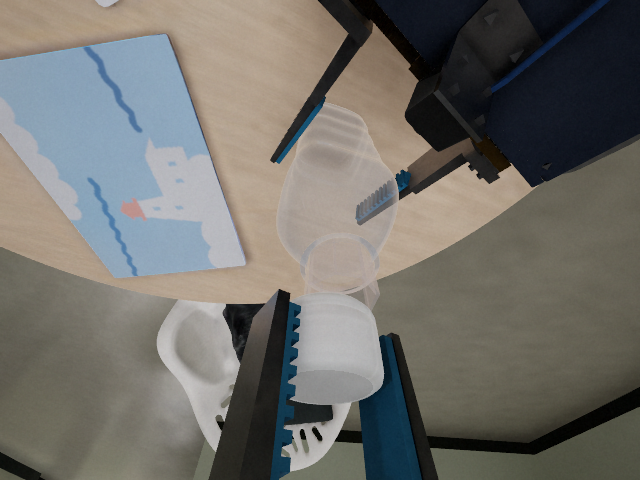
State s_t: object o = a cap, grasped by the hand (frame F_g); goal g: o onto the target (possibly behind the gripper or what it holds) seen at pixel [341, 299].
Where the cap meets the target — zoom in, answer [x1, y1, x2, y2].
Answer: [230, 230, 400, 400]
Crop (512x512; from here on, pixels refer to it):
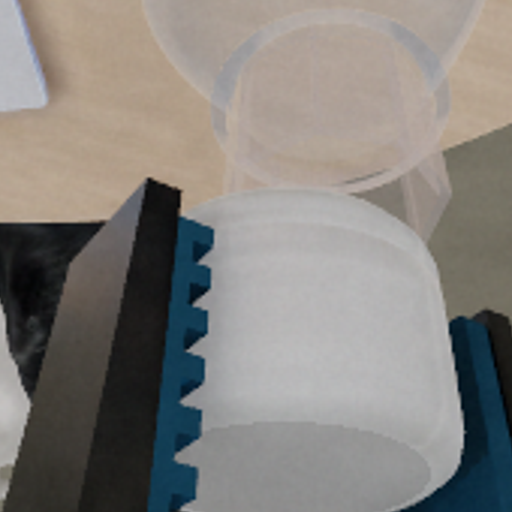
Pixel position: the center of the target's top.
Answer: (334, 208)
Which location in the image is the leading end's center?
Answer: (285, 264)
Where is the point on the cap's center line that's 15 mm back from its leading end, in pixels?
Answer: (286, 402)
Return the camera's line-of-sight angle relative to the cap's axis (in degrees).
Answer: 59
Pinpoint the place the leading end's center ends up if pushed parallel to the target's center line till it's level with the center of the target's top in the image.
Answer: (285, 213)
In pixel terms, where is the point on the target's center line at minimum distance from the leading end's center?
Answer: (338, 260)
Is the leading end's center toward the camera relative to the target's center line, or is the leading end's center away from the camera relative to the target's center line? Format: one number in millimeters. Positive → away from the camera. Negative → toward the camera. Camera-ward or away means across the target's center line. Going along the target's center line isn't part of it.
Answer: +1
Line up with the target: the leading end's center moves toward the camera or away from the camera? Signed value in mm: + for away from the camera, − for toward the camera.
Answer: -1
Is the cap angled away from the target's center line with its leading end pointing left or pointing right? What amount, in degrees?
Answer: 0 degrees
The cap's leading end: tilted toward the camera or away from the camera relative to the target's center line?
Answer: toward
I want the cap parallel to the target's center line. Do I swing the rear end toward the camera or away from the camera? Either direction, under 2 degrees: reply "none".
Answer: toward
